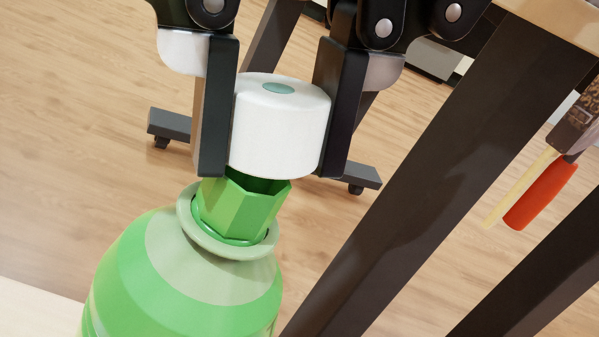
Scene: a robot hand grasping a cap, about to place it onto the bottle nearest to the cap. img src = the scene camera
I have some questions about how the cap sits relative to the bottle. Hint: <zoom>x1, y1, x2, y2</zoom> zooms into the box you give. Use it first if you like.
<zoom>180, 40, 350, 210</zoom>
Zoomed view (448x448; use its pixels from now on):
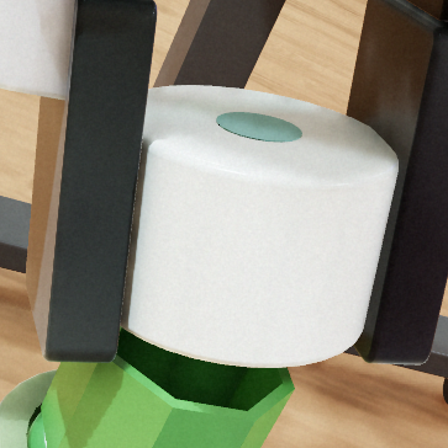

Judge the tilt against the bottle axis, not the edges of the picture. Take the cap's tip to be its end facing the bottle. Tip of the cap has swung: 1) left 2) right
2

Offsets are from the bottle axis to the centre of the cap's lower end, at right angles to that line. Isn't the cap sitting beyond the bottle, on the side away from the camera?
Yes

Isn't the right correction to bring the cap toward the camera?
Yes

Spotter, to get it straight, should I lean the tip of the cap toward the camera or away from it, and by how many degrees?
Away from the camera, 6°

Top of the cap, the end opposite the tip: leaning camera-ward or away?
Away

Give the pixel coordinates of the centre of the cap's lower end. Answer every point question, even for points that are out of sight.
x=229, y=305

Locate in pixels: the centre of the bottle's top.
x=193, y=343

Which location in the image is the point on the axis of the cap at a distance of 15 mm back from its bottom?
x=250, y=177

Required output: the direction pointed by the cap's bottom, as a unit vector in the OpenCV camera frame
[-0.18, 0.89, 0.43]

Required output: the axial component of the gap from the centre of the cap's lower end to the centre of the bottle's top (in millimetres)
5.0

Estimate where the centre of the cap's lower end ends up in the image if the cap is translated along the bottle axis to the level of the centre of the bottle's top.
x=211, y=339

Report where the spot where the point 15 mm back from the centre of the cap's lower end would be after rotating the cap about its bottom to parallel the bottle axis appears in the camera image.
x=285, y=196

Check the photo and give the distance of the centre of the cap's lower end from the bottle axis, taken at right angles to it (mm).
2.8
